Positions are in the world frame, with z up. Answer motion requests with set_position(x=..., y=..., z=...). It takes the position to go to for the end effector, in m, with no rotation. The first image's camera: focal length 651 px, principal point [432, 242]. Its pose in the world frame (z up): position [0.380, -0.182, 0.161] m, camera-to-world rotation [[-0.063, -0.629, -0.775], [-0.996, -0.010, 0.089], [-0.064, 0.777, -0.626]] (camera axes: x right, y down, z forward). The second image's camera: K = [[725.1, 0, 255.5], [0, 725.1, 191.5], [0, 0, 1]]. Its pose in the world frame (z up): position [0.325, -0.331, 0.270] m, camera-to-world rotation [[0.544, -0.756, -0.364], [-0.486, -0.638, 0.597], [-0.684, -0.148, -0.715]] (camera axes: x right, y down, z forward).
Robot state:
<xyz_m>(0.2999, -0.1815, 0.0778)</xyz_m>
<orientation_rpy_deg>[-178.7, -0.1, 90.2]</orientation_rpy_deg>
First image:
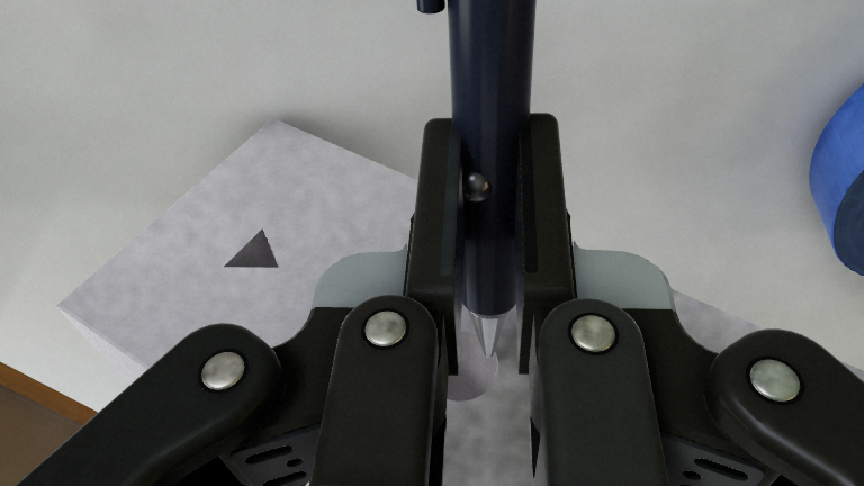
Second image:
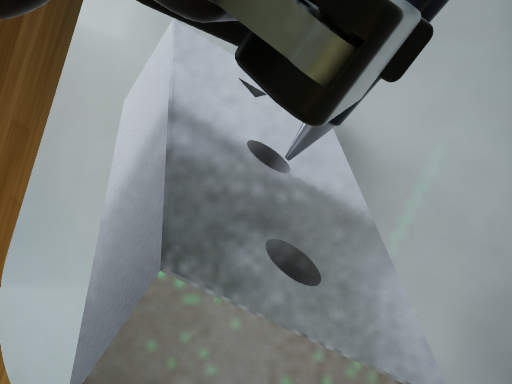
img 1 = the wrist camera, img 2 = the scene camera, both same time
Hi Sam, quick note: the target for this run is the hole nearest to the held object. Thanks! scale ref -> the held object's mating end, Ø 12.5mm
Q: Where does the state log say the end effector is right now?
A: (0.2999, -0.1815, 0.0778)
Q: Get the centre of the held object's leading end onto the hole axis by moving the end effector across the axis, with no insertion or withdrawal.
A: set_position(x=0.2999, y=-0.1747, z=0.0783)
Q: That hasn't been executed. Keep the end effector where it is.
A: set_position(x=0.2999, y=-0.1815, z=0.0778)
